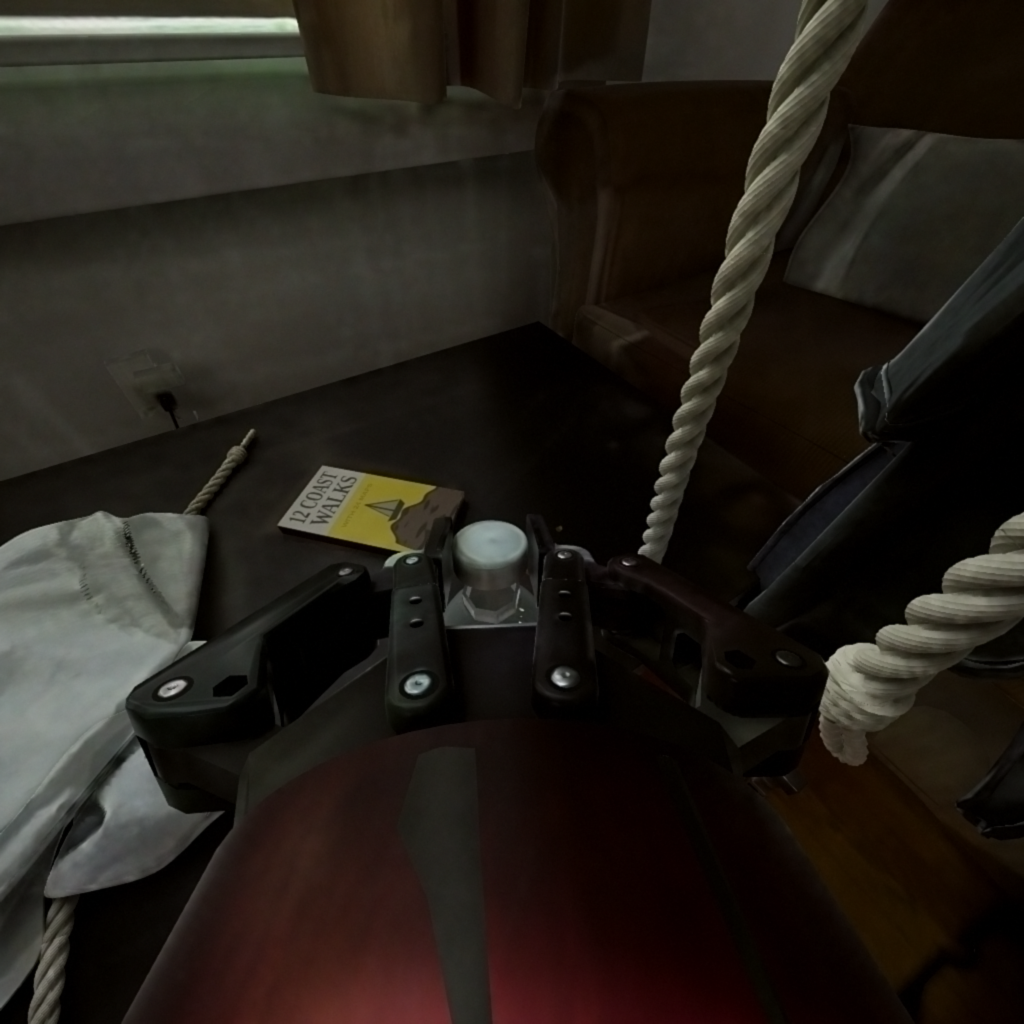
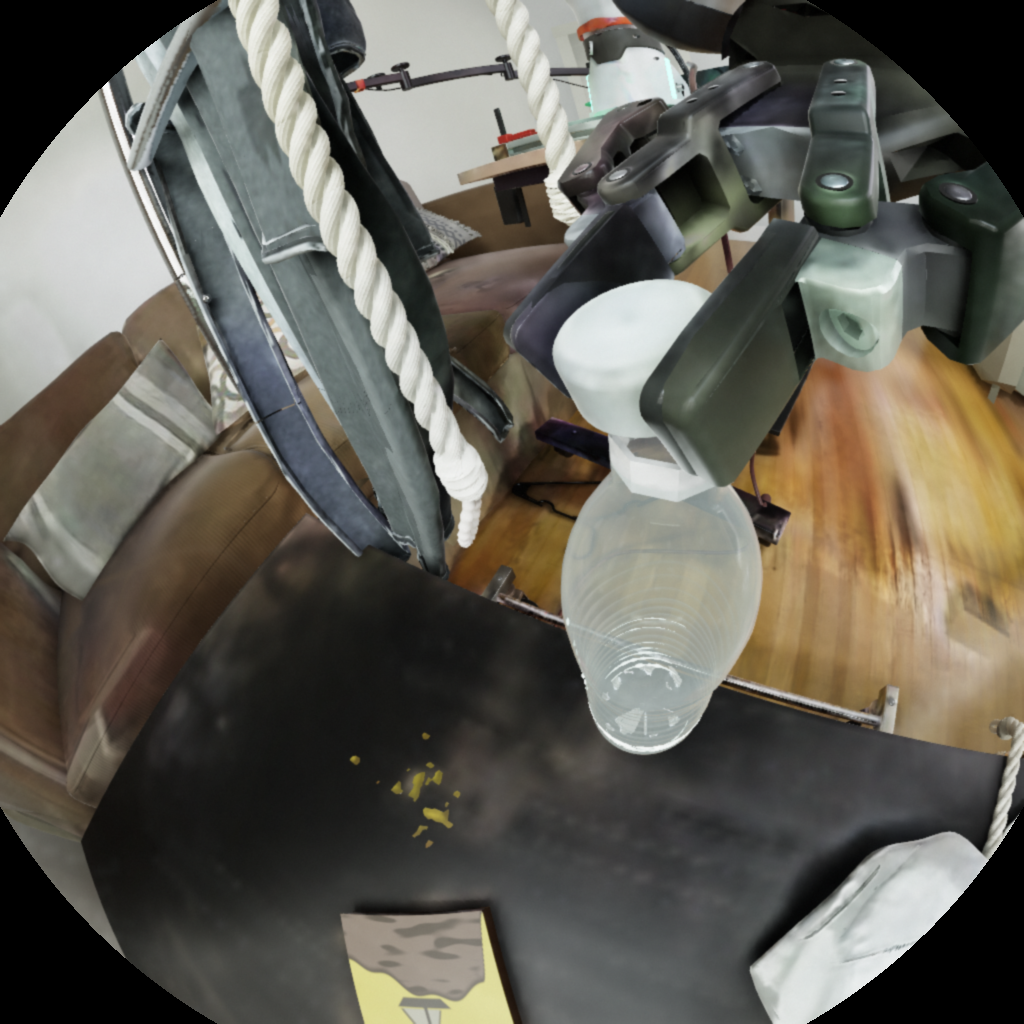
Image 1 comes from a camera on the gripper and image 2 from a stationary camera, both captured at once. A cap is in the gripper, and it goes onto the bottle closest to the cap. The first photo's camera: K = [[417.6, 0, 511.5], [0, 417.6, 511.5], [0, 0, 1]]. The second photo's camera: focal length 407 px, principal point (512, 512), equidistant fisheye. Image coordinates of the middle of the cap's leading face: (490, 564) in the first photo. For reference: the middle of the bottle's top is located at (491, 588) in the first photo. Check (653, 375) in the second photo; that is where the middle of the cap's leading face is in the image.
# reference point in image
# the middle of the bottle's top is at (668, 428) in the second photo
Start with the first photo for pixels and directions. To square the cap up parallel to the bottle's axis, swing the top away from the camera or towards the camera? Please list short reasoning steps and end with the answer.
If it were straight, the cap would be seen about 33° from end-on
It's seen about 49° from end-on
Its top leans 49 - 33 = 16° away from the camera, so its leading end points towards the camera
Answer: Towards
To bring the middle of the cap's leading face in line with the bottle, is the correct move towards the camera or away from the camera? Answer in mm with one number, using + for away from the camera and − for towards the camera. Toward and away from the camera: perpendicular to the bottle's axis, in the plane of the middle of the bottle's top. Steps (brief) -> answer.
The first photo: leading end at (490, 564), bottle at (491, 588)
The second photo: leading end at (653, 375), bottle at (668, 428)
Let g be the gap along the axis, d the offset away from the first photo's camera, and s the offset to the right in the first photo
s ≈ 0.4 mm
In the first photo it looks 9.3 mm out along the axis: 0.5 g + 0.87 d = 9.3
In the second photo it looks 9.3 mm out along the axis: 0.8 g - 0.44 d + 0.4 s = 9.3
Solving: g = 13.1 mm, d = 3.1 mm
Answer: -3.1
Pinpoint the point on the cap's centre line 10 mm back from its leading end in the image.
(489, 544)
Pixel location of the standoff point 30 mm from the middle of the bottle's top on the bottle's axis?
(488, 546)
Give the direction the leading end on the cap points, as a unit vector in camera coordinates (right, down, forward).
[0.01, 0.83, 0.56]
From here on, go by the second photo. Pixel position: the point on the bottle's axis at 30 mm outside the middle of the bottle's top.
(659, 280)
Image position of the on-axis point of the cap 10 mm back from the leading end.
(637, 330)
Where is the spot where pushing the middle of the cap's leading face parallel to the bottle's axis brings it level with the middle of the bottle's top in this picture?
(655, 434)
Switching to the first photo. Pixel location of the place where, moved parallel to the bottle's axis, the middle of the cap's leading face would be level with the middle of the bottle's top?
(491, 581)
